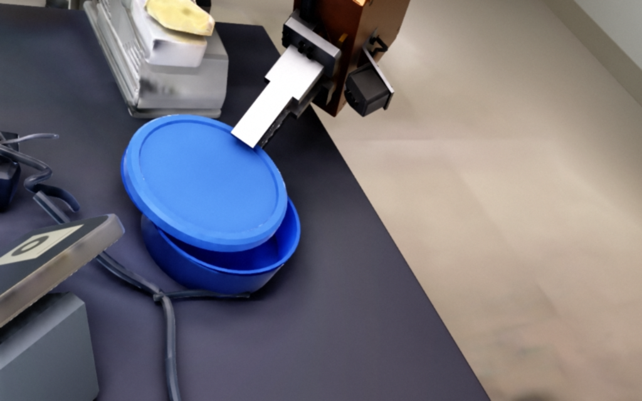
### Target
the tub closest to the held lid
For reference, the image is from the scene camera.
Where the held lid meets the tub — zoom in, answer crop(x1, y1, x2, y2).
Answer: crop(50, 21, 430, 401)
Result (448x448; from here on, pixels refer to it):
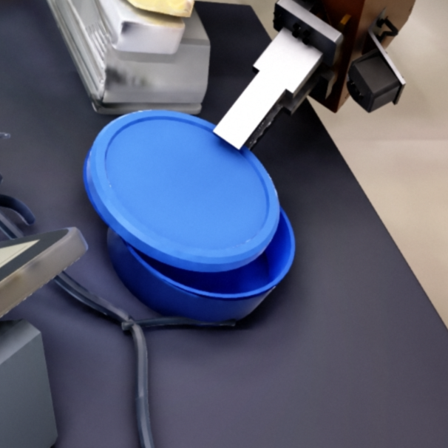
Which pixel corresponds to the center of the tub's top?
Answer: (206, 221)
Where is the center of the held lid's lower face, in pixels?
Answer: (183, 191)
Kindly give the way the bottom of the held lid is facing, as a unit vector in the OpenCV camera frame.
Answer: [-0.40, 0.67, 0.63]
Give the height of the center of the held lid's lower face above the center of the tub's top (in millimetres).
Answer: 1.1 mm
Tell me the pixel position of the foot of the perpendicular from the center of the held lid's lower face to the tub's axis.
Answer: (206, 219)
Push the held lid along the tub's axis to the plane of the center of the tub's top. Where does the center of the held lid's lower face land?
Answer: (183, 193)
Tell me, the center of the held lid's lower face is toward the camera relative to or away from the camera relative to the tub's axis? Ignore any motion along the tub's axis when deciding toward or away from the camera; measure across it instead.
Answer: Away
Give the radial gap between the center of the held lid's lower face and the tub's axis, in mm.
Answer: 19.3 mm
